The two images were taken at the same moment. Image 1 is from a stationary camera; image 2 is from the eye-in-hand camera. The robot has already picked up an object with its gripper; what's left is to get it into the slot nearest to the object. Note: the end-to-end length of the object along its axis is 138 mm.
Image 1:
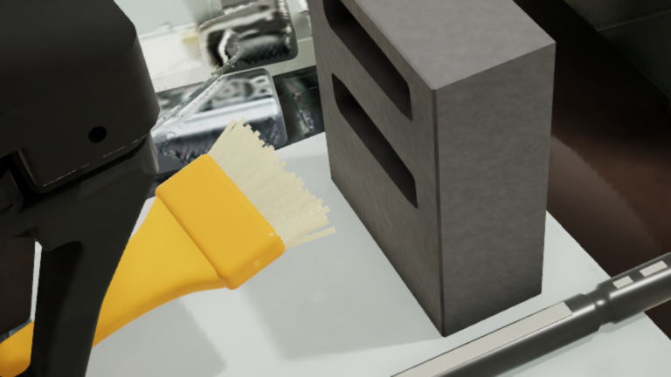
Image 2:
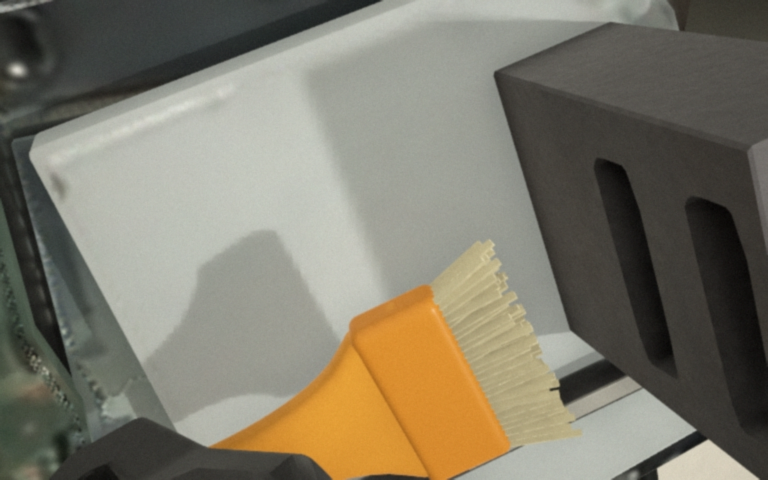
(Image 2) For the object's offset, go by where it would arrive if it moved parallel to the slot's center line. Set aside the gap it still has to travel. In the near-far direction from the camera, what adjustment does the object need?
Move it farther from the camera.
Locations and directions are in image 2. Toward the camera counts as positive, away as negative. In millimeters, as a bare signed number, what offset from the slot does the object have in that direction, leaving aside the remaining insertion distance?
2
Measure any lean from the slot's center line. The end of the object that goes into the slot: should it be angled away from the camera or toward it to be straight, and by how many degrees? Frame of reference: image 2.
Away from the camera, 14.9°
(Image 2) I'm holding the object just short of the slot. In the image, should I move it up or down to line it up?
up
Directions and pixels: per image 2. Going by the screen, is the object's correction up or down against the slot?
The correction is up on the screen.
